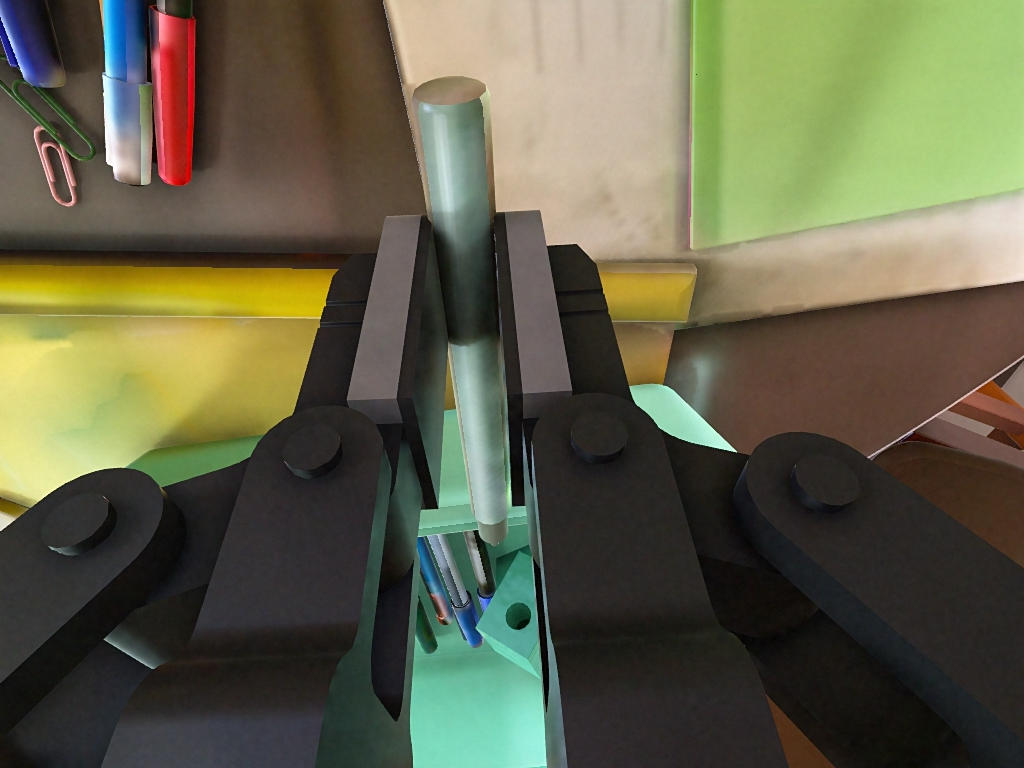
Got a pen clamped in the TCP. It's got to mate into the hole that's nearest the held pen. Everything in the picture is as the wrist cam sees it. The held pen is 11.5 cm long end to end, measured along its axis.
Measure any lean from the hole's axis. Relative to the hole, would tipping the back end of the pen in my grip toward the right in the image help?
No
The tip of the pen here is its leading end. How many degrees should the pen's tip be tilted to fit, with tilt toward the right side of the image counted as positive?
7°
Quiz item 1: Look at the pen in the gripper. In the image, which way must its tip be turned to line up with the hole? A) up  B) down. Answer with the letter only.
A
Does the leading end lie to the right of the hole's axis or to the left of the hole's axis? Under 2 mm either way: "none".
Right
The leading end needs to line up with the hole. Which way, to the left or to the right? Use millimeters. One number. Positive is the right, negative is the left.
-5.7
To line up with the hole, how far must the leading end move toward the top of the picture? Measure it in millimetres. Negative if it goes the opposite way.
2.3
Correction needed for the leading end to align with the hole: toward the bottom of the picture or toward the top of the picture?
Up
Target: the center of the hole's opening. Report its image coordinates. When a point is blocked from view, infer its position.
(518, 615)
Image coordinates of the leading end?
(494, 544)
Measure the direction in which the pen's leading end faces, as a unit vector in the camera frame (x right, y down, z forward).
[0.02, 0.68, 0.73]
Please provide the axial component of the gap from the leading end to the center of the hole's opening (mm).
86.8 mm
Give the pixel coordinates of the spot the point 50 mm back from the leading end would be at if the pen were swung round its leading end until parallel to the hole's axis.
(451, 455)
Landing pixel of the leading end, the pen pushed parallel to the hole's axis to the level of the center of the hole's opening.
(532, 621)
